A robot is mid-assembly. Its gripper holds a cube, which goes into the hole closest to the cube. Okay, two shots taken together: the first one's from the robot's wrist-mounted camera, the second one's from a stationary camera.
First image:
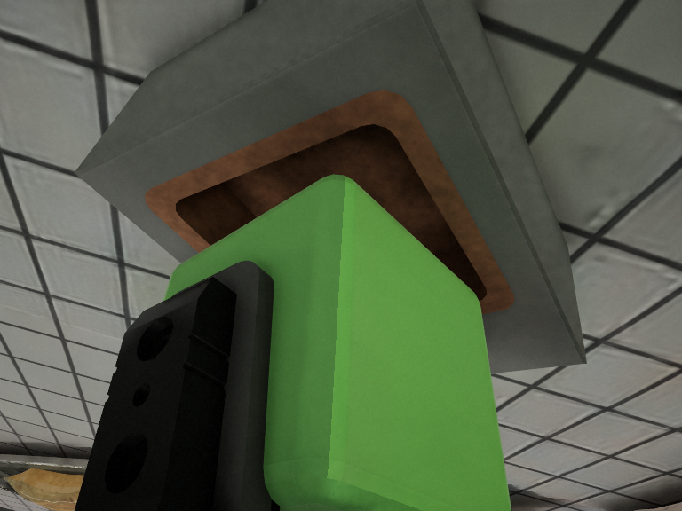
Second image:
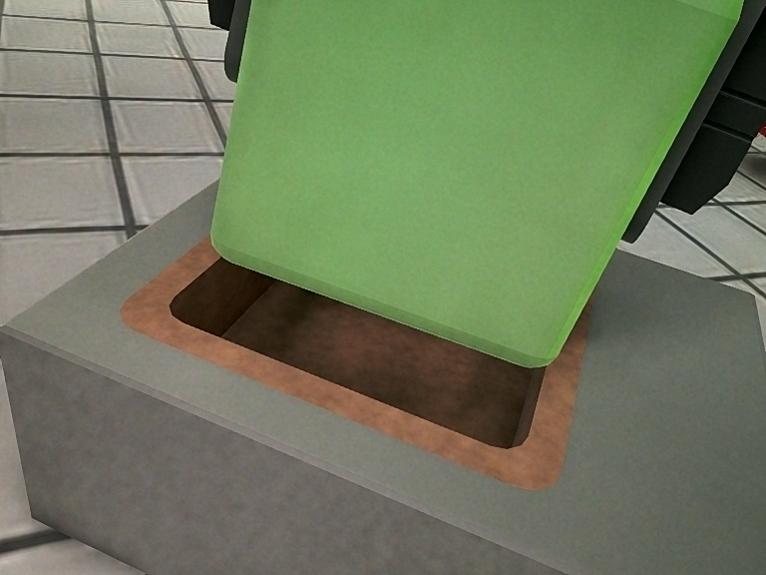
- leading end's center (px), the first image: (328, 279)
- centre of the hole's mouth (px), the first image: (334, 253)
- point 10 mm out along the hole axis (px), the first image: (326, 288)
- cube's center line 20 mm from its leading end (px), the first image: (322, 363)
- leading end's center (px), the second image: (401, 246)
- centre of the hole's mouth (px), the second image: (394, 284)
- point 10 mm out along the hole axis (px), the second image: (405, 235)
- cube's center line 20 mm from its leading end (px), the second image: (441, 132)
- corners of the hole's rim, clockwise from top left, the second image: (156, 312), (314, 177), (572, 264), (522, 458)
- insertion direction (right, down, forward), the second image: [-0.18, 0.80, 0.57]
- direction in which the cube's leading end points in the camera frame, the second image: [-0.28, 0.81, 0.51]
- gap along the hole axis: 8 mm
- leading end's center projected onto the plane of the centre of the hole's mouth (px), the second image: (393, 284)
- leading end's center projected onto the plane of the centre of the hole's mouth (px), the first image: (334, 252)
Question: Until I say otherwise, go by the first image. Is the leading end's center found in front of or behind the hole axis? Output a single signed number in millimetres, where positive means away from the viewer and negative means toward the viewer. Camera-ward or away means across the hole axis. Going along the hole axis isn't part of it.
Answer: 0
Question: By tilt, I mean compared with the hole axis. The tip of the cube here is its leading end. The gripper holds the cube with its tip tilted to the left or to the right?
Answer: The tip is tilted to the left.
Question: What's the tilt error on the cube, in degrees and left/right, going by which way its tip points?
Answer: 7° left
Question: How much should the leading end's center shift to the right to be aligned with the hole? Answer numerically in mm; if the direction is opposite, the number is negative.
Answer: 0
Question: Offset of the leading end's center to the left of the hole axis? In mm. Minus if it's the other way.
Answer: 0
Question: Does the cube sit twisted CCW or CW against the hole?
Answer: It sits twisted 9° CCW.
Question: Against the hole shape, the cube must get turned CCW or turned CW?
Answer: CW
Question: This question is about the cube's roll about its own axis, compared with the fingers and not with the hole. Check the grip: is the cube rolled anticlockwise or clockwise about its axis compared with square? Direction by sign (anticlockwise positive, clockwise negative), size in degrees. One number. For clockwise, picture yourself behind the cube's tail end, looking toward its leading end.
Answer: +8
